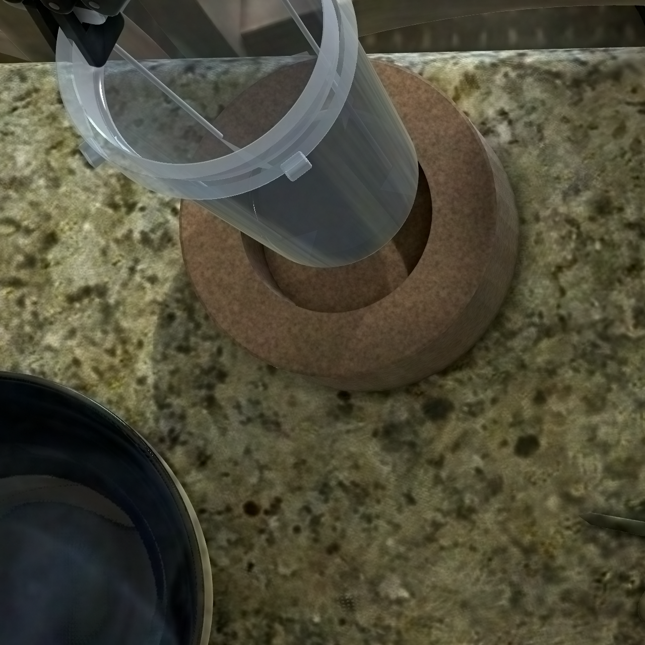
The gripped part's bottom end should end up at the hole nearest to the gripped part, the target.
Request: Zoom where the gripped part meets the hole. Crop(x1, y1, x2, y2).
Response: crop(200, 90, 590, 480)
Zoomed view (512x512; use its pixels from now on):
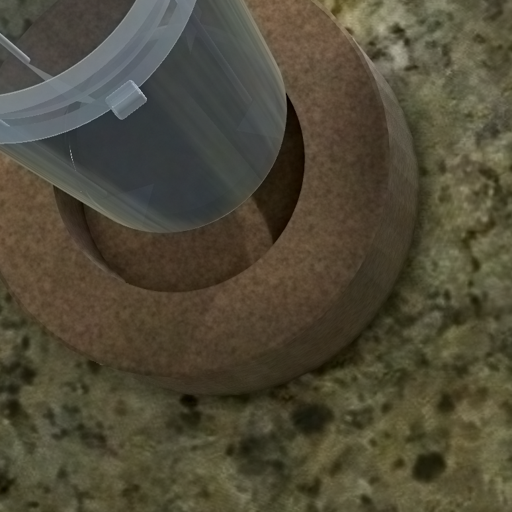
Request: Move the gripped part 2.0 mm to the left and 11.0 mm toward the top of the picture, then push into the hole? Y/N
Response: No. That move goes the wrong way. Tilt the gripped part's tail end 4° to the right and 7° toward the bottom of the picture, pivoting on its leading end. Move the gripped part 2.0 mm to the left and 11.0 mm toward the bottom of the picture. Then slide it straight in.
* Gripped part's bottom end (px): [175, 122]
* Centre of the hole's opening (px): [177, 163]
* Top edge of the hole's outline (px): [176, 36]
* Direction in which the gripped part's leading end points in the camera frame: [0.30, 0.25, 0.92]
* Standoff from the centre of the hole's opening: 10.3 mm
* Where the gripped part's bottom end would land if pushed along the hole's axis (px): [183, 128]
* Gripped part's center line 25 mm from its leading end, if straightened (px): [156, 106]
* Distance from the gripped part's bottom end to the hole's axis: 11.2 mm
